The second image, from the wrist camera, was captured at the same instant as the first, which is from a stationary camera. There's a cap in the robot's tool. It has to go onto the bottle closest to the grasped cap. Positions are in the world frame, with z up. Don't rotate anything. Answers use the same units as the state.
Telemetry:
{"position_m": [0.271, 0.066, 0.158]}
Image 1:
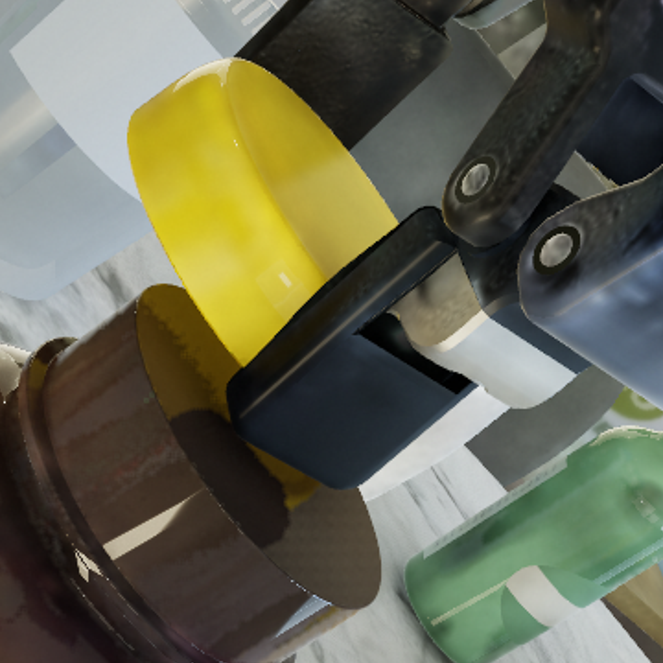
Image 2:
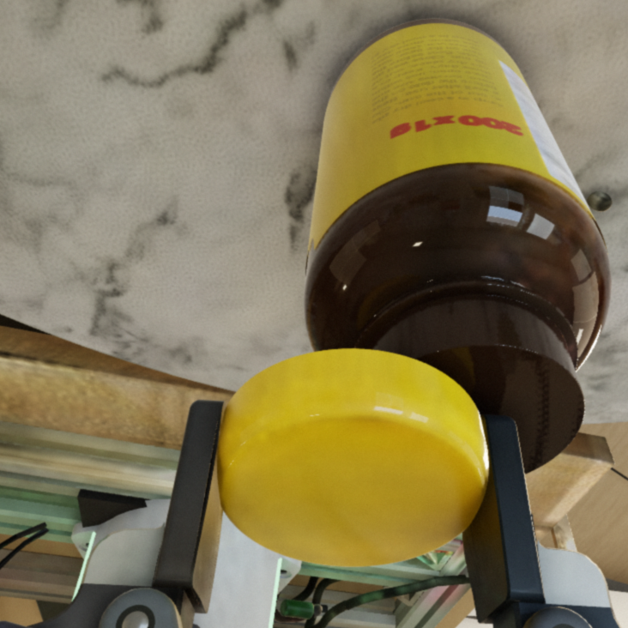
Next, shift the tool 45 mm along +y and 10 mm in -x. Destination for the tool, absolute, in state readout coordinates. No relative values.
[0.261, 0.111, 0.158]
